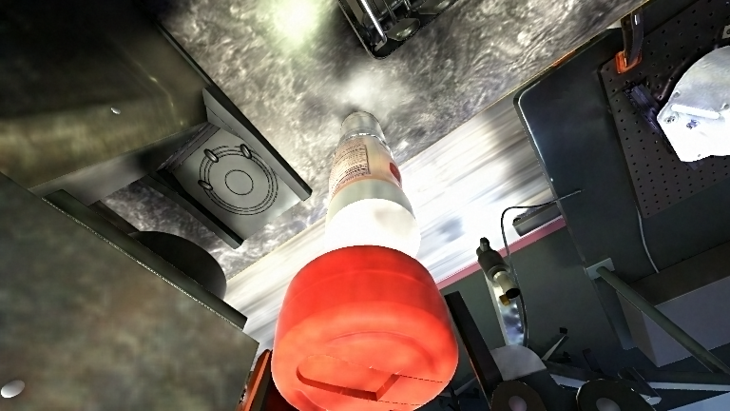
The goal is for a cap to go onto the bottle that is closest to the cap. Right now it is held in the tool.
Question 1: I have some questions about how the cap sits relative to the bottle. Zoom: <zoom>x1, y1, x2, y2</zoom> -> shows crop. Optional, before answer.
<zoom>190, 41, 560, 411</zoom>
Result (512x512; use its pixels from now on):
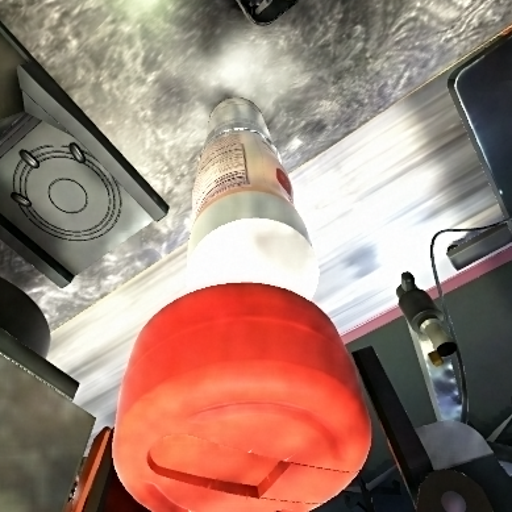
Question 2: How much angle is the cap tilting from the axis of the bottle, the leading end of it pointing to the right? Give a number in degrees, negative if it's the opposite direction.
-1
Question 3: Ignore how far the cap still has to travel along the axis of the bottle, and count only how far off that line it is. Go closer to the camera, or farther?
Farther.
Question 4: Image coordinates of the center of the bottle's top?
(252, 280)
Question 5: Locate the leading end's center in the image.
(237, 369)
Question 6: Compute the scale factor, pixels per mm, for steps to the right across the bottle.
2.0
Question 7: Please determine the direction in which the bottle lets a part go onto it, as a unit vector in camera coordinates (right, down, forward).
[-0.03, -0.47, 0.88]
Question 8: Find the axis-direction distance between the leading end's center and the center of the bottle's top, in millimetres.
56.5 mm
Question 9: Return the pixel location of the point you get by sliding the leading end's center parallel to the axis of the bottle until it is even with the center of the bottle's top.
(234, 273)
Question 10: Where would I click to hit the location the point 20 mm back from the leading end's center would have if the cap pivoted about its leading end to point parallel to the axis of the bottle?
(239, 424)
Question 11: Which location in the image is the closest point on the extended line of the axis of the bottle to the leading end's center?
(262, 377)
